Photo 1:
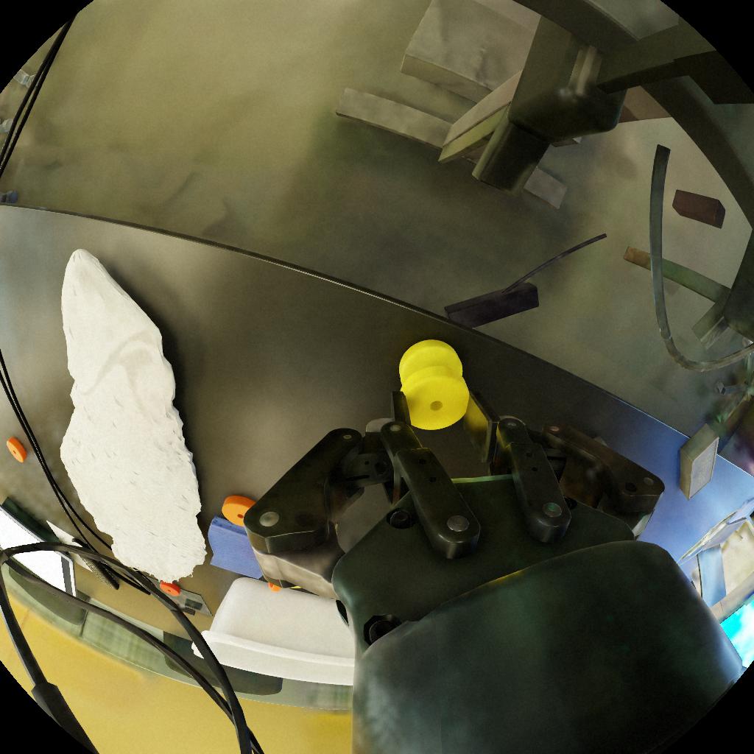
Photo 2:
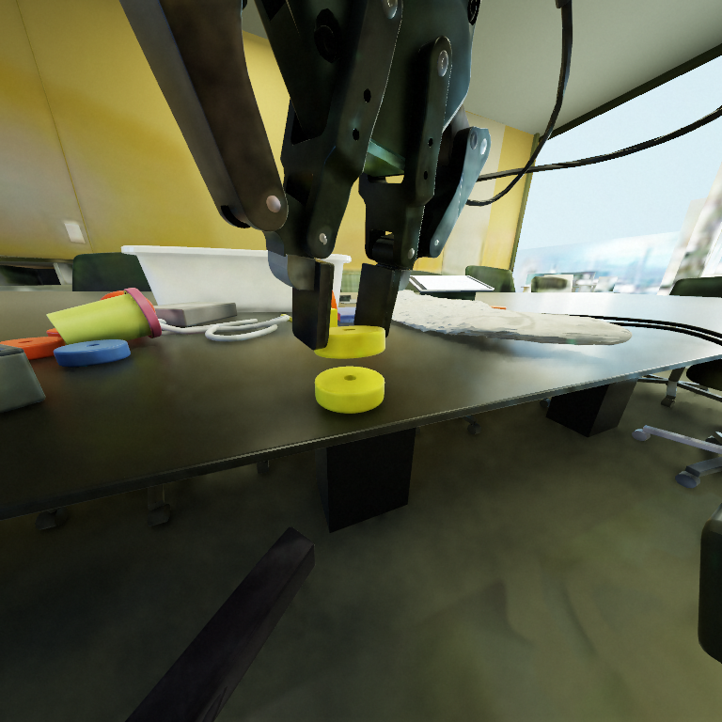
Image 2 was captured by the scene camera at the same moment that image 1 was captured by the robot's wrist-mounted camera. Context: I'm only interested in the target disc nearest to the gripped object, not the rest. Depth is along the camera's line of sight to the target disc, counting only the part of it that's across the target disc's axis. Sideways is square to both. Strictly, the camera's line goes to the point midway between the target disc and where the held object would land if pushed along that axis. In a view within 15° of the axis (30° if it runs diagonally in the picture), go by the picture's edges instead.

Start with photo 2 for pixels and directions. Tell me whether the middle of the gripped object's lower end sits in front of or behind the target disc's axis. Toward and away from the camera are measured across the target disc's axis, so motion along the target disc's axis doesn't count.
Behind
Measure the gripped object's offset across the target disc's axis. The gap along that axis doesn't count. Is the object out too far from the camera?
Yes
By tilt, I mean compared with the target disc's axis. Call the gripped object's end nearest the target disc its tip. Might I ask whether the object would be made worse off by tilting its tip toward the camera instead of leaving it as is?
Yes
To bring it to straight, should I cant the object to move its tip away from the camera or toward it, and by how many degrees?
Tip away from the camera, 4°
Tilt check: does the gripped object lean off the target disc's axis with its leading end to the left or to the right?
Right
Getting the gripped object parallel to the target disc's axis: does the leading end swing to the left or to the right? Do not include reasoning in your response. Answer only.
Left
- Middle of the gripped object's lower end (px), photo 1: (433, 392)
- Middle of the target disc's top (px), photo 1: (432, 375)
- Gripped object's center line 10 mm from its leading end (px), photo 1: (436, 404)
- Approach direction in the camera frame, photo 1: [-0.03, -0.51, 0.86]
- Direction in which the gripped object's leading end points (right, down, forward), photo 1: [-0.03, -0.59, 0.80]
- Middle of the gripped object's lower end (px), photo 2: (350, 350)
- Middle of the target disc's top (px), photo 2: (350, 377)
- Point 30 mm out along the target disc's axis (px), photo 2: (350, 320)
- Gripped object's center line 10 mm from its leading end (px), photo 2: (348, 331)
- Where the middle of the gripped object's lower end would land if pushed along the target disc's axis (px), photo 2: (349, 375)
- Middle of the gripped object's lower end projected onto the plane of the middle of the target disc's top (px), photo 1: (428, 379)
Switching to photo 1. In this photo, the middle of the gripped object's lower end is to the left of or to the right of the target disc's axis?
Left
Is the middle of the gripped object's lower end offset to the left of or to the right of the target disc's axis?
Left
